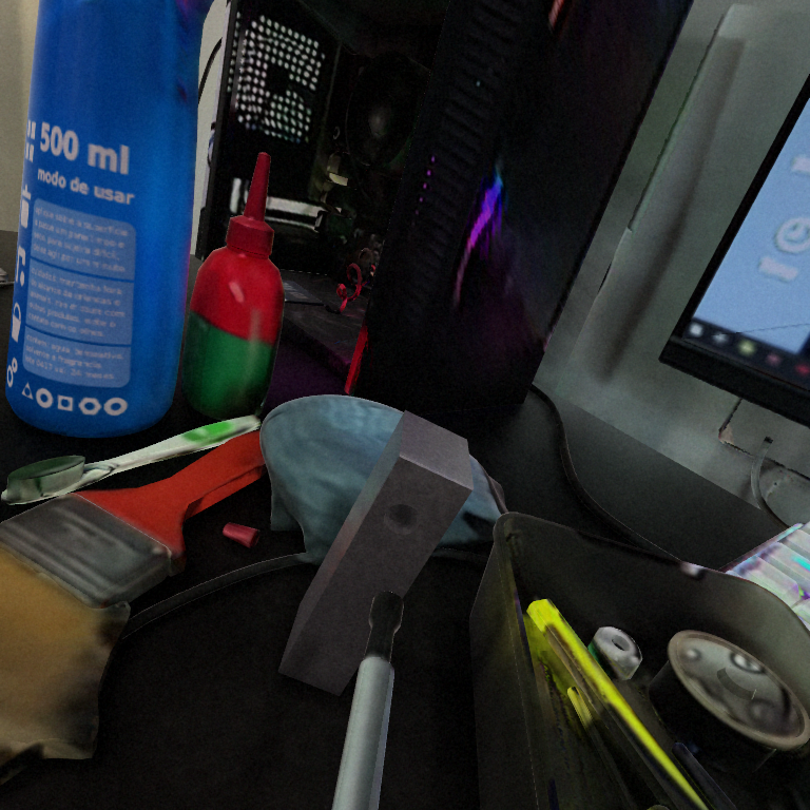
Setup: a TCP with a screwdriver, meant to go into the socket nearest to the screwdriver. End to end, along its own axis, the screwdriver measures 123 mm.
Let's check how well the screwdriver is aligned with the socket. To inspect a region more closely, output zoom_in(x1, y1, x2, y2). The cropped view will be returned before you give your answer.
zoom_in(270, 440, 560, 730)
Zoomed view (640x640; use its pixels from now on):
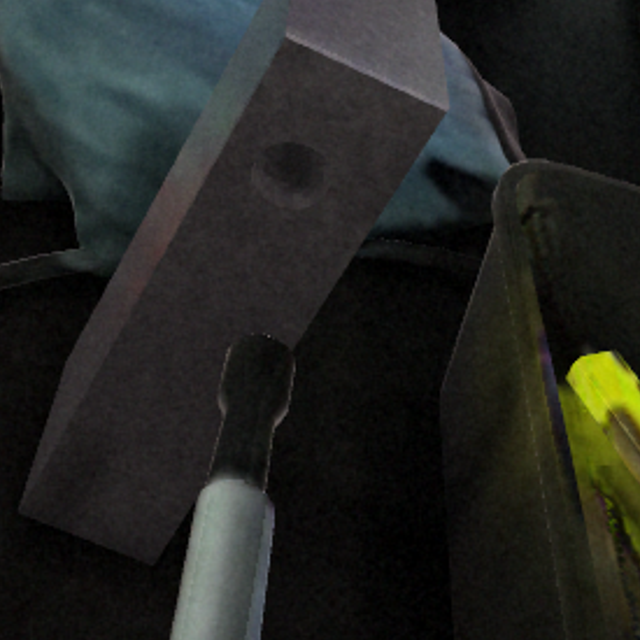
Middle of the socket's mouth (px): (291, 176)
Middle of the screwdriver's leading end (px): (261, 354)
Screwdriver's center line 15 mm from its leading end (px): (236, 514)
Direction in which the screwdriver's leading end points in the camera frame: [0.10, -0.45, 0.89]
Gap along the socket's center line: 26 mm
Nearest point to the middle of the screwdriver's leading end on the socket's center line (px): (274, 356)
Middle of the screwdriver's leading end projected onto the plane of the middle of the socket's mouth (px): (281, 175)
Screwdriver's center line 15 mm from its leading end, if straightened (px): (245, 503)
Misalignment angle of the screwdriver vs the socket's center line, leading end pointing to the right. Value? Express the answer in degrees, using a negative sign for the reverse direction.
2
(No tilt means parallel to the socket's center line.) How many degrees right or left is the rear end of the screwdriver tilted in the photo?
2° left.
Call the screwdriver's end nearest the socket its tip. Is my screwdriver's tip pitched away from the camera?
No.
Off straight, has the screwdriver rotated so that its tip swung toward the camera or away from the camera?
Toward the camera
